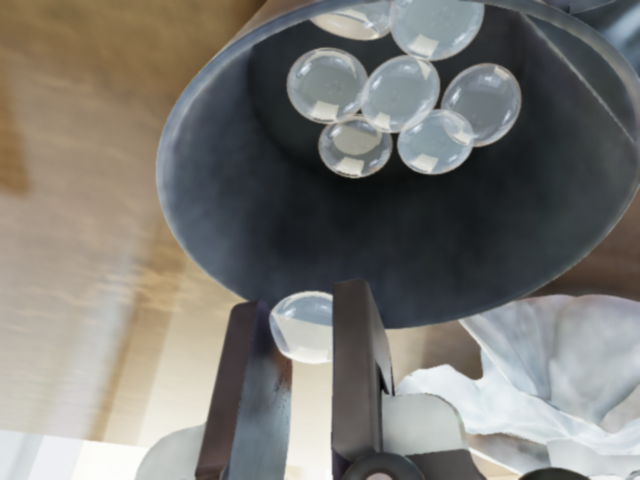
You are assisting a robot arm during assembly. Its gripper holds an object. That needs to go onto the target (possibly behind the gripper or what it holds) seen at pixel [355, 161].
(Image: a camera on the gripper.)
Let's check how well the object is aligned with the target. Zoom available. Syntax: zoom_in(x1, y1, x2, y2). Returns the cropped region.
zoom_in(110, 30, 480, 400)
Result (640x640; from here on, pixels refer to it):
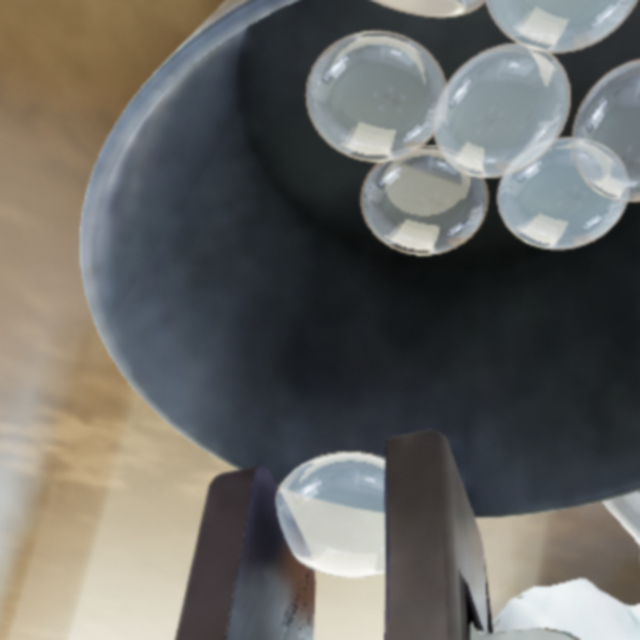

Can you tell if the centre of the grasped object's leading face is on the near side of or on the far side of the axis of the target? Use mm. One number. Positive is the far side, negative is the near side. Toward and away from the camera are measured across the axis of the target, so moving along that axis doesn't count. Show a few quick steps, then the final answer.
Leading end at x=352, y=495, target at x=424, y=227
Gap along the axis ≈ 41.0 mm
Pushed straight on, it lands at x=367, y=261
Its miss has a component of 36.2 px to the far side
Scale that way ≈ 4.86 px/mm
Offset = 36.2 / 4.86 = 7.4 mm
=> 7.4

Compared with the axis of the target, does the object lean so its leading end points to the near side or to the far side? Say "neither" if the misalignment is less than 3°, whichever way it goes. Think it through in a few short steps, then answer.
If it were straight, the object would be seen about 60° from end-on
It's seen about 47° from end-on
Its back end leans 60 - 47 = 13° to the near side, so its leading end points to the far side
=> Far side

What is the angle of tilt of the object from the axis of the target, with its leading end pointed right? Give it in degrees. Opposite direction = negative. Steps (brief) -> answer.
Leading end at x=352, y=495
10 mm back along its center line: x=349, y=558
If it were straight, that would be at x=347, y=568
The difference has a component of 1.6 px right
At about 8.53 px/mm, that's 1.6 / 8.53 = 0.2 mm
Its back end leans asin(0.2 / 10) = 1° that way, so its leading end points left
=> -1

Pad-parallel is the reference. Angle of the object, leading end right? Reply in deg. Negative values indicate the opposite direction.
0

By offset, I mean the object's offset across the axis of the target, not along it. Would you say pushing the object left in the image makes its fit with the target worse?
Yes

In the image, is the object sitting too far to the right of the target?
No
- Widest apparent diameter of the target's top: 78 px
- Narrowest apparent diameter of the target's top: 58 px
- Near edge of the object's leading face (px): x=352, y=443
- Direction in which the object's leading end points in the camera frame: [0.03, -0.63, 0.78]
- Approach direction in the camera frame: [0.05, -0.78, 0.63]
